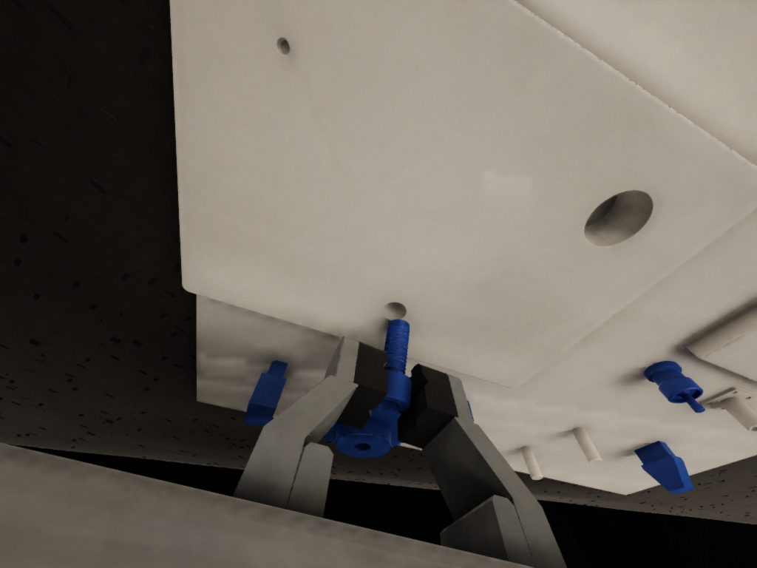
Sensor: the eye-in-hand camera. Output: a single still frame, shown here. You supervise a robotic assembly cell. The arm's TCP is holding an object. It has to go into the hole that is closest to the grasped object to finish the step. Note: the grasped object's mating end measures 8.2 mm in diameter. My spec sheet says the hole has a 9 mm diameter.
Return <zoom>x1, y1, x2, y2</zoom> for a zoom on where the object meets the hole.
<zoom>340, 260, 470, 390</zoom>
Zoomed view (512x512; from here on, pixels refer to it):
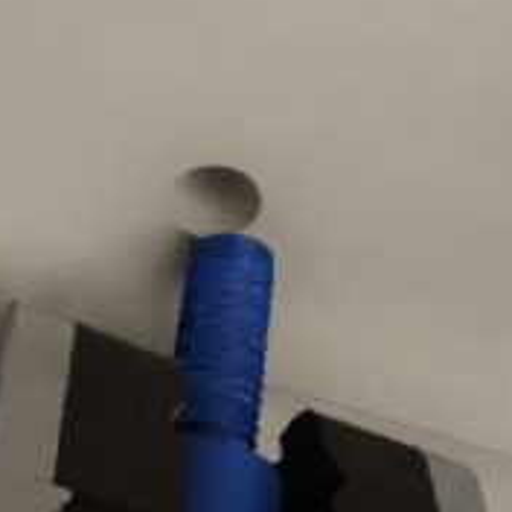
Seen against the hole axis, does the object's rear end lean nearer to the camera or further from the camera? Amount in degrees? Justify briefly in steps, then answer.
If it were straight, the object would be seen about 46° from end-on
It's seen about 57° from end-on
Its rear end leans 57 - 46 = 11° further from the camera, so its leading end points nearer to the camera
Answer: 11° further
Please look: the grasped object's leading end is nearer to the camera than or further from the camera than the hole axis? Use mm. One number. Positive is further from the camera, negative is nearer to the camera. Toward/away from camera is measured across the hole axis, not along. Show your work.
Leading end at (232, 257), hole at (212, 203)
Gap along the axis ≈ 3.7 mm
Pushed straight in, it lands at (231, 230)
Its miss has a component of 27.3 px further from the camera
Scale that way ≈ 7.6 px/mm
Offset = 27.3 / 7.6 = 3.6 mm
Answer: 3.6
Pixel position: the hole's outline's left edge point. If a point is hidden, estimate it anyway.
(165, 205)
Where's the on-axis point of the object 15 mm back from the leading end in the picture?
(212, 406)
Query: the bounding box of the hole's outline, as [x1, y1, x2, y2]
[165, 167, 259, 237]
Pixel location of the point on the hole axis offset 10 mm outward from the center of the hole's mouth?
(214, 281)
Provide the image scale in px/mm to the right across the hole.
10.4
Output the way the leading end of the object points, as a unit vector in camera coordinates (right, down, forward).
[0.17, -0.74, 0.65]
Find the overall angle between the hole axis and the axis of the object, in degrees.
14
